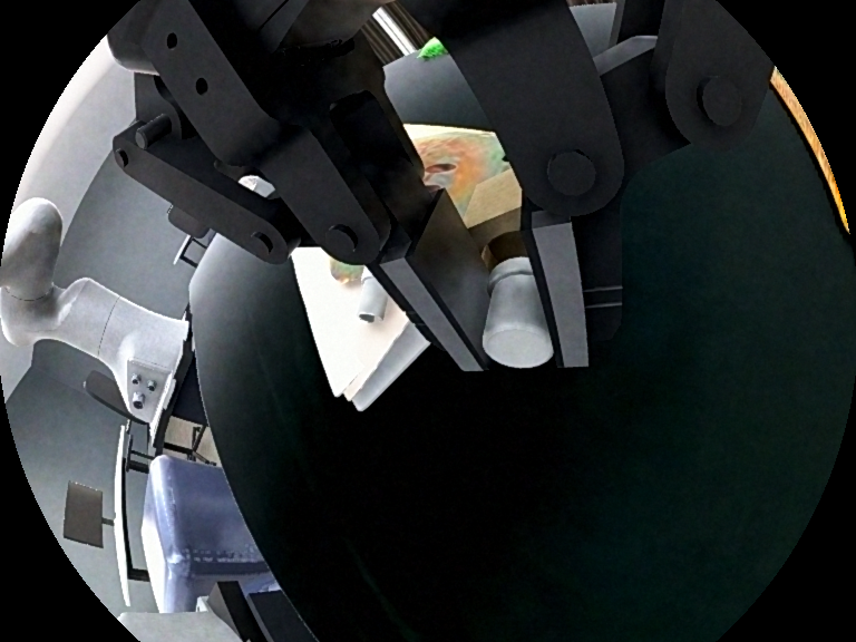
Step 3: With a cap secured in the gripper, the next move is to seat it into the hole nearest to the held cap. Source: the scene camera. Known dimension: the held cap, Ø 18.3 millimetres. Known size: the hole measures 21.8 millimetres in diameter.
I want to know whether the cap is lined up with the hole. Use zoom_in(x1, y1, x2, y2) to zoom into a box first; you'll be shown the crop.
zoom_in(430, 160, 610, 340)
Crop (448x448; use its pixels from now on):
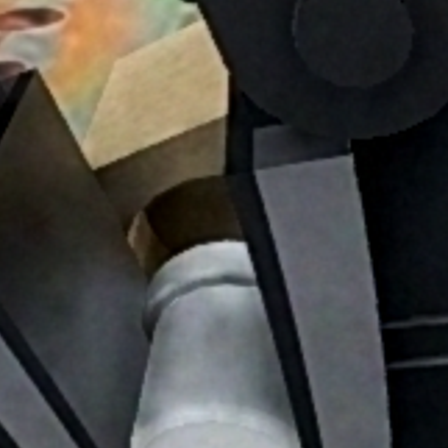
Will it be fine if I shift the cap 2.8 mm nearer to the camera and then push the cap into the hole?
Yes. It's already straight, so go ahead.
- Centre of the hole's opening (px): [234, 267]
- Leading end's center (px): [236, 313]
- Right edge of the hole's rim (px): [343, 282]
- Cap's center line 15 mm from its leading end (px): [224, 434]
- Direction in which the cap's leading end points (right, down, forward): [0.28, -0.76, 0.59]
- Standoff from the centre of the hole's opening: 3.6 mm
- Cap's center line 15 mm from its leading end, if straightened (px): [220, 437]
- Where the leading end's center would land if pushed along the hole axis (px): [239, 289]
